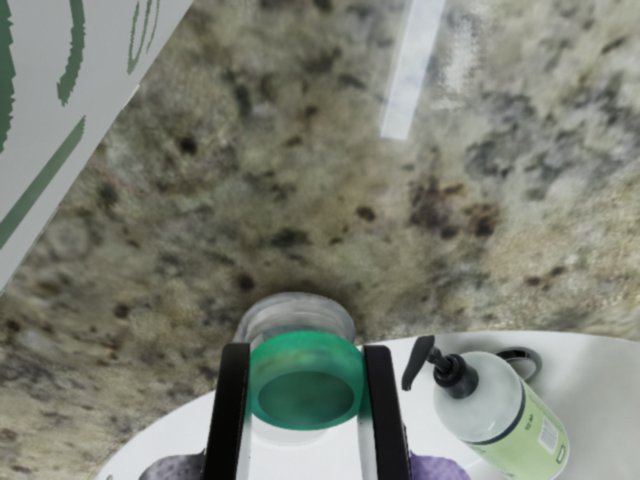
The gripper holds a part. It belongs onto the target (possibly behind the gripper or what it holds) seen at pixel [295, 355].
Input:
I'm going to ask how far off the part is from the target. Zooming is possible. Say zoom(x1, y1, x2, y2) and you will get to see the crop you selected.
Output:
zoom(180, 270, 390, 480)
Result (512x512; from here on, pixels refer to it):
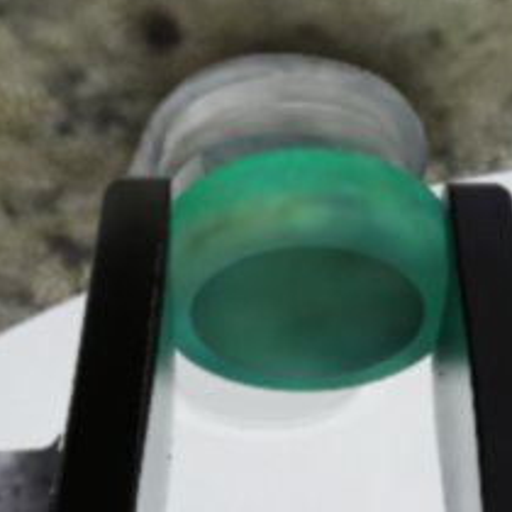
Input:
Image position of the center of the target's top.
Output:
(282, 209)
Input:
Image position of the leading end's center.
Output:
(307, 240)
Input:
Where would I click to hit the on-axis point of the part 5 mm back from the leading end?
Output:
(307, 281)
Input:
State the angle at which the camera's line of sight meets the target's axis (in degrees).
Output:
53
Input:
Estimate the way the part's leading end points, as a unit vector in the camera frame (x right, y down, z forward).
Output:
[-0.03, -0.64, 0.77]
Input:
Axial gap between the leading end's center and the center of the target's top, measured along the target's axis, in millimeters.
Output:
3 mm
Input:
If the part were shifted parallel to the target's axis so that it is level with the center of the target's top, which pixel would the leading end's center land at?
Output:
(307, 220)
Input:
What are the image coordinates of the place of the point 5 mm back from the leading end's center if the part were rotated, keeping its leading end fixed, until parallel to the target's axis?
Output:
(307, 281)
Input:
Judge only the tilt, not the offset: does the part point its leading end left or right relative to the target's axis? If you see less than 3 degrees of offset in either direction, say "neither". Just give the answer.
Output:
neither
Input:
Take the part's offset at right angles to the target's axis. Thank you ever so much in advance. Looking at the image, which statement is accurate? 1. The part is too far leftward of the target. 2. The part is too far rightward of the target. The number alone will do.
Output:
2
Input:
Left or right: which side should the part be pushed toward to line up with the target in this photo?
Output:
left
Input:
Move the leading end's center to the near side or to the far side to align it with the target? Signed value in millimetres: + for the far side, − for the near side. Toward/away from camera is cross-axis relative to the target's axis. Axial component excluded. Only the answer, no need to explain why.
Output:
-2
